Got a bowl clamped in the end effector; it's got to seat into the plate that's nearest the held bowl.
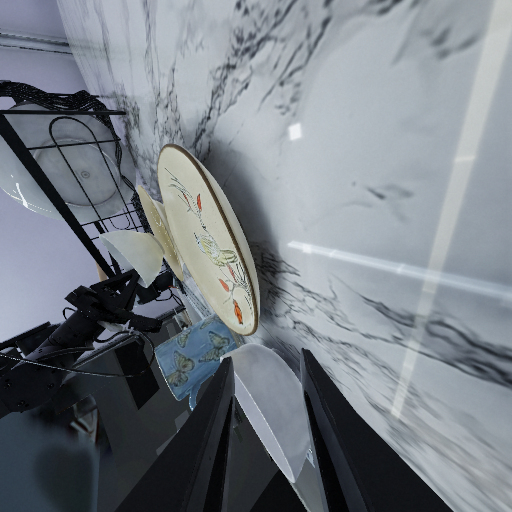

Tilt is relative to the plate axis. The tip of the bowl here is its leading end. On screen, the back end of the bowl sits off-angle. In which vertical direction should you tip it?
Up

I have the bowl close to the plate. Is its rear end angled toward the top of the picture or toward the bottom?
Bottom

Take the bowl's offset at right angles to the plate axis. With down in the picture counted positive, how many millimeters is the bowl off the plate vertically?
10.0 mm

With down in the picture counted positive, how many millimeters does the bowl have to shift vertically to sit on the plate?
-10.0 mm

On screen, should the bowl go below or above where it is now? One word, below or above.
above

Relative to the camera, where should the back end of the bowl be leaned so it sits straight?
Away from the camera

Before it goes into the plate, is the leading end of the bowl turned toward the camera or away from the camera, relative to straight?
away
